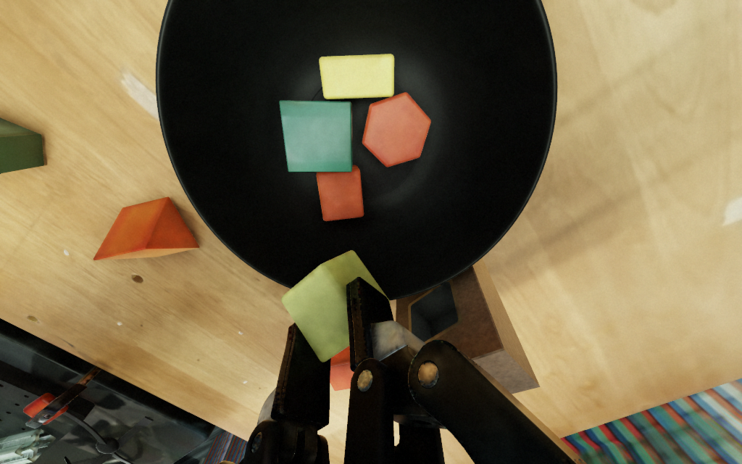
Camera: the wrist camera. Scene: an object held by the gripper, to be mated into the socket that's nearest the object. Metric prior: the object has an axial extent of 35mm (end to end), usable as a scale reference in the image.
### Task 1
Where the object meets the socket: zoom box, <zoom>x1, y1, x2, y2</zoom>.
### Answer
<zoom>230, 134, 560, 464</zoom>
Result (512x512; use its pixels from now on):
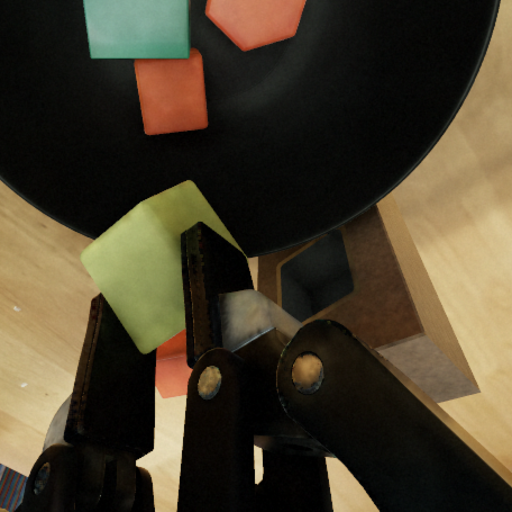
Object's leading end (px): (201, 307)
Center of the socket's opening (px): (313, 276)
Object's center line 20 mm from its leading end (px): (163, 252)
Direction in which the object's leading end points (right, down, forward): [0.60, 0.79, -0.14]
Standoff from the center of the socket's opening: 35.3 mm
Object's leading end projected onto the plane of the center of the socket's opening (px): (273, 362)
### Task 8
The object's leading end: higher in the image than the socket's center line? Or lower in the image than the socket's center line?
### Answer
Lower
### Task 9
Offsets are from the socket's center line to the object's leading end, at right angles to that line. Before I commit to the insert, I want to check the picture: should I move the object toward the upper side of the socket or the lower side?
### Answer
Move it toward the upper side in the picture.
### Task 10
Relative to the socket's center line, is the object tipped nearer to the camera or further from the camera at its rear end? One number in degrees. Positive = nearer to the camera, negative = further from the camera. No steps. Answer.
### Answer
-25
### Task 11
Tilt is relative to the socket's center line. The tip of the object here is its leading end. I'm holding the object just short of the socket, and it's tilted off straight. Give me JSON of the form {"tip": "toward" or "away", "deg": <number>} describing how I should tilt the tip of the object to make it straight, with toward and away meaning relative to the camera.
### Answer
{"tip": "away", "deg": 25}
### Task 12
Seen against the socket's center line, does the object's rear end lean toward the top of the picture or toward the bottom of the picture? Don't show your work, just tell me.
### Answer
Up
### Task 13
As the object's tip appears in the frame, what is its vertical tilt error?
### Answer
Tip tilted down
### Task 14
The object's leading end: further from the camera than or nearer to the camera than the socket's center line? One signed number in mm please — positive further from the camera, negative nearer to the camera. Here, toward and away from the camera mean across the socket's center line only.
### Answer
-8.8
